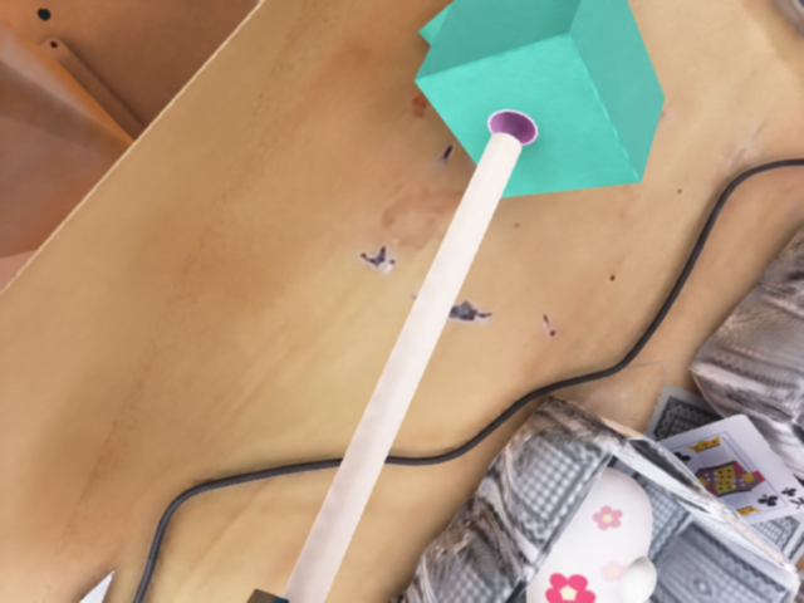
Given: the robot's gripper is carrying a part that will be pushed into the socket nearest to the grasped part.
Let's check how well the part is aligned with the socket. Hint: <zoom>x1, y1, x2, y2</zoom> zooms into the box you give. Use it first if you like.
<zoom>430, 90, 600, 260</zoom>
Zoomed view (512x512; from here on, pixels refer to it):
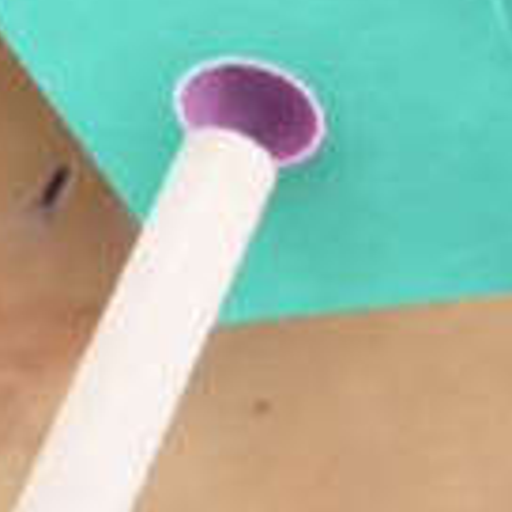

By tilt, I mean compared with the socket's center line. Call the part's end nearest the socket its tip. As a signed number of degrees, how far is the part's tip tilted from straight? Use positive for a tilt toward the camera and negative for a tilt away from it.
+6°

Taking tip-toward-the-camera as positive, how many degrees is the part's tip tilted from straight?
6 degrees
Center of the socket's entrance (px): (248, 114)

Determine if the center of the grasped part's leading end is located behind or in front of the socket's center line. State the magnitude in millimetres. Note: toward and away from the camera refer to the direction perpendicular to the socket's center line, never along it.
1 mm in front

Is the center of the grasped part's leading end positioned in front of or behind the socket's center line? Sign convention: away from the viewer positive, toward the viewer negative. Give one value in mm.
-1
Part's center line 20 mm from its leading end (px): (164, 314)
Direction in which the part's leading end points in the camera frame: [0.39, -0.88, 0.27]
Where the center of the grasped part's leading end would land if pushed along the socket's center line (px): (248, 110)
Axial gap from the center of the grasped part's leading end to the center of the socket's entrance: 7 mm
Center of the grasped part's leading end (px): (229, 158)
